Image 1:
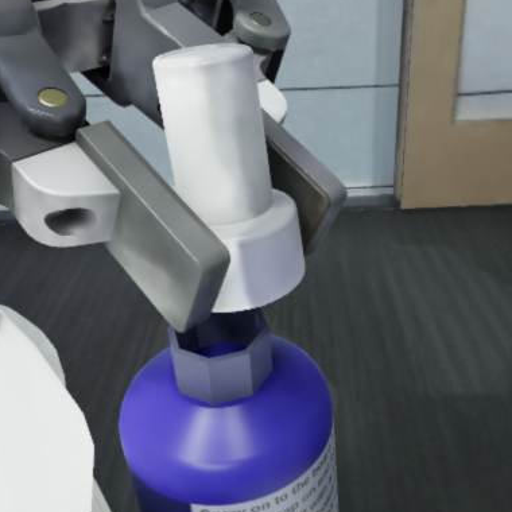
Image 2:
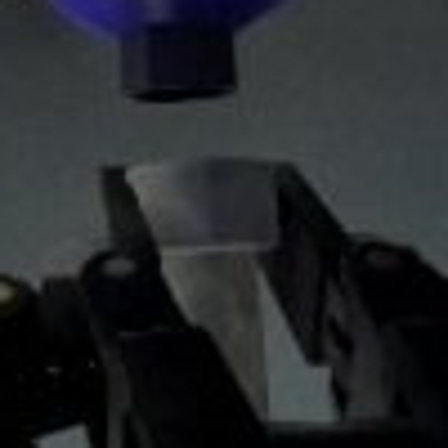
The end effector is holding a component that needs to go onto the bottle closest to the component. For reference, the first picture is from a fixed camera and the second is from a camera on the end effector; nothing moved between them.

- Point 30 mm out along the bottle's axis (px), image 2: (191, 255)
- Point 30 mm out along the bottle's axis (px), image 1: (204, 208)
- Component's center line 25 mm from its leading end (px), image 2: (210, 304)
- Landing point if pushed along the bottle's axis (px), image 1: (242, 328)
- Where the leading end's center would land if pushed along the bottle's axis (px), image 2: (194, 97)
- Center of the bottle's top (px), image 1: (218, 328)
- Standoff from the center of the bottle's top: 14.1 mm
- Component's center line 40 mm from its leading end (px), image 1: (208, 87)
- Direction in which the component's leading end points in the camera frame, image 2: [-0.04, -0.96, 0.29]
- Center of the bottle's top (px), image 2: (181, 94)

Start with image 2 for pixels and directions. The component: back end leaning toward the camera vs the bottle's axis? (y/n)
Yes
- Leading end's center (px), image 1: (238, 275)
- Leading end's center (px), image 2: (199, 169)

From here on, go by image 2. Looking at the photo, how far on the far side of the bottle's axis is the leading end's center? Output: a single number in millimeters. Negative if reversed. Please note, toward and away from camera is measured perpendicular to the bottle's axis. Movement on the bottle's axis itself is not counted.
4.8

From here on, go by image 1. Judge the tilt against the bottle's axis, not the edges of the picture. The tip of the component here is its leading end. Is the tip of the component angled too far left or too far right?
Too far right

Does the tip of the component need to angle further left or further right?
Further left

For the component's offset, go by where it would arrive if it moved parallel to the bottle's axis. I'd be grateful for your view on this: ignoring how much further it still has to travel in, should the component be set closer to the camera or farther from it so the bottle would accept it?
farther

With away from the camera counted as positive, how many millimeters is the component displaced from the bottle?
-1.2 mm
